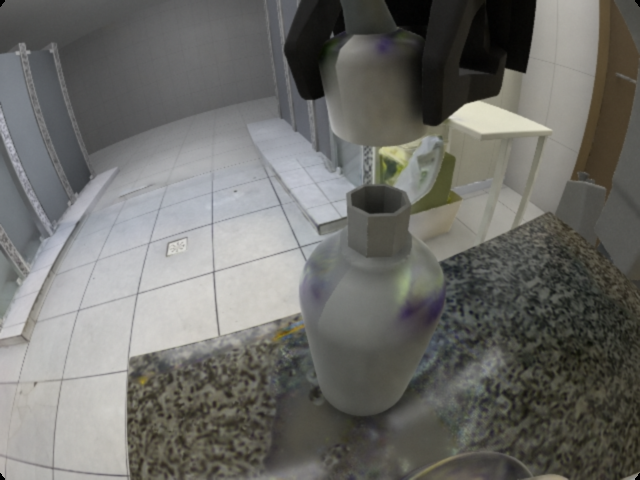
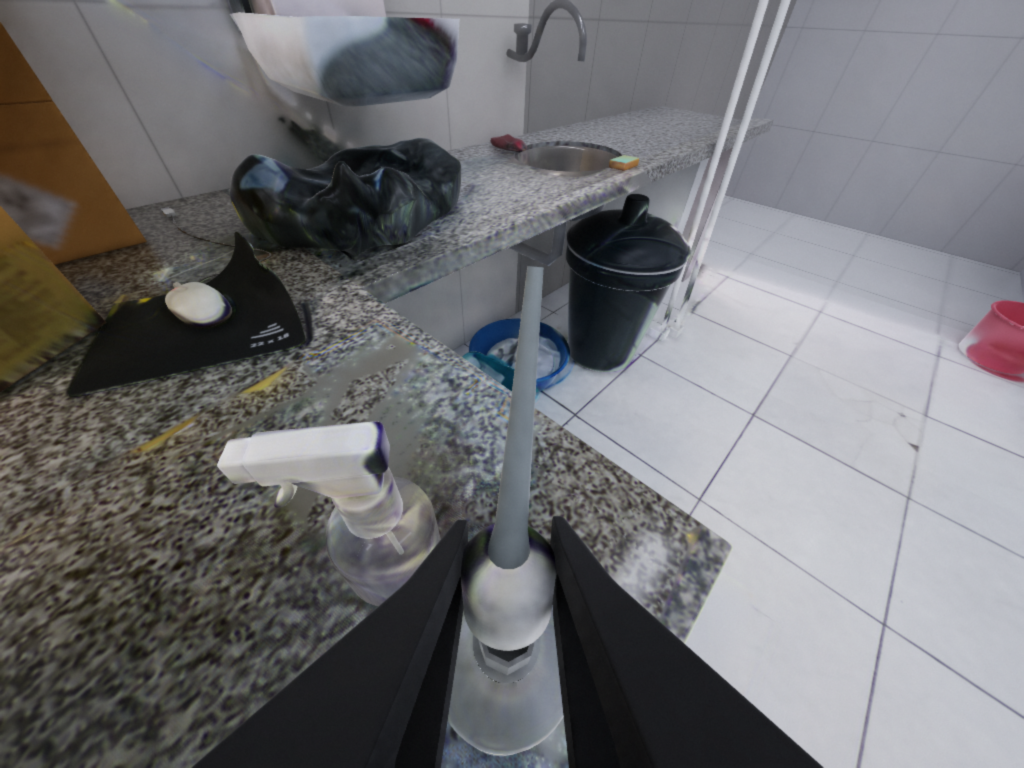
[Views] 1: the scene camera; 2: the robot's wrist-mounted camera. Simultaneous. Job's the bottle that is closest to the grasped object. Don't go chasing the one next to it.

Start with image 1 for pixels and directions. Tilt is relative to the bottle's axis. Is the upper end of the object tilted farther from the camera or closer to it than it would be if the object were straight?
closer
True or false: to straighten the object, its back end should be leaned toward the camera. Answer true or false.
false
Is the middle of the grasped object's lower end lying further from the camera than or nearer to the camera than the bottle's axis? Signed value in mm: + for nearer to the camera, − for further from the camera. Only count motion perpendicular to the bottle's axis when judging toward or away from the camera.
+1.8
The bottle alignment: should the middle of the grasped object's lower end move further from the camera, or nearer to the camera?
Further
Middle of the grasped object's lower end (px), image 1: [380, 119]
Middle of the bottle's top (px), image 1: [378, 198]
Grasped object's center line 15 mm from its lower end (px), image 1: [375, 62]
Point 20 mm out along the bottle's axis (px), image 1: [379, 133]
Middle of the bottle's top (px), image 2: [507, 629]
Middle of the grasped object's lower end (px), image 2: [507, 601]
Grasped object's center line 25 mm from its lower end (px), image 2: [509, 545]
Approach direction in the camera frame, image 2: [-0.04, 0.71, 0.71]
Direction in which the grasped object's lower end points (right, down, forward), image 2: [-0.02, 0.86, 0.51]
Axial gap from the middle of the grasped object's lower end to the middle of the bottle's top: 24.2 mm
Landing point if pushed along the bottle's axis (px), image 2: [505, 623]
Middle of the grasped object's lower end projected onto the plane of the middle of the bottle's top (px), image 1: [378, 201]
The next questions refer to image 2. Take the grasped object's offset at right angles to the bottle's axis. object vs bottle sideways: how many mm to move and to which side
0.7 mm, right
